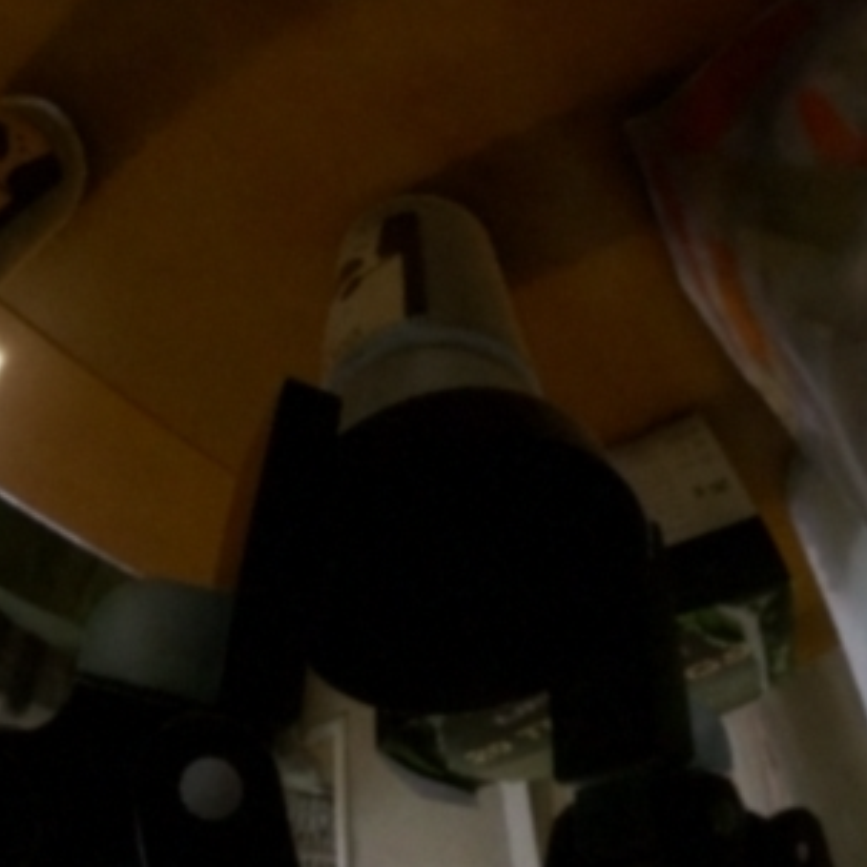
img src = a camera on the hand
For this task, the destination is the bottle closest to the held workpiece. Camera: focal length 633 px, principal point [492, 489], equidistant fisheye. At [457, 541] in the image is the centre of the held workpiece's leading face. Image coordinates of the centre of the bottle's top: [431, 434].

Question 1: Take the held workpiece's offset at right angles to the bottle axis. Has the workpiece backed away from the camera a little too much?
No

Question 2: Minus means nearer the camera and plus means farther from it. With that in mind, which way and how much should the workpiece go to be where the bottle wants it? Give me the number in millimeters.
+10.6 mm

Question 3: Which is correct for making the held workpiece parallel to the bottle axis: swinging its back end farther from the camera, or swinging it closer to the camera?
farther

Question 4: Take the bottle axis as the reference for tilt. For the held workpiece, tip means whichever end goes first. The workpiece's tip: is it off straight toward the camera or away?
Away, by 9°.

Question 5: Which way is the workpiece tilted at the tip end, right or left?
Left

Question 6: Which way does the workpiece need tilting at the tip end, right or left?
Right

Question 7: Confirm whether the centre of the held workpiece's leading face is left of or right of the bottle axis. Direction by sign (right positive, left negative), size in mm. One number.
+1.9
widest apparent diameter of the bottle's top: 232 px
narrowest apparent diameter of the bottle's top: 179 px
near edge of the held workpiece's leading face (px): [436, 388]
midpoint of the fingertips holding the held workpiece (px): [461, 482]
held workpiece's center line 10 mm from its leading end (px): [474, 593]
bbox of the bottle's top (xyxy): [315, 333, 545, 514]
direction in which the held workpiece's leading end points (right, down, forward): [-0.25, -0.56, 0.79]
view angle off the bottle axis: 40°
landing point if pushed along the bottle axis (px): [437, 386]
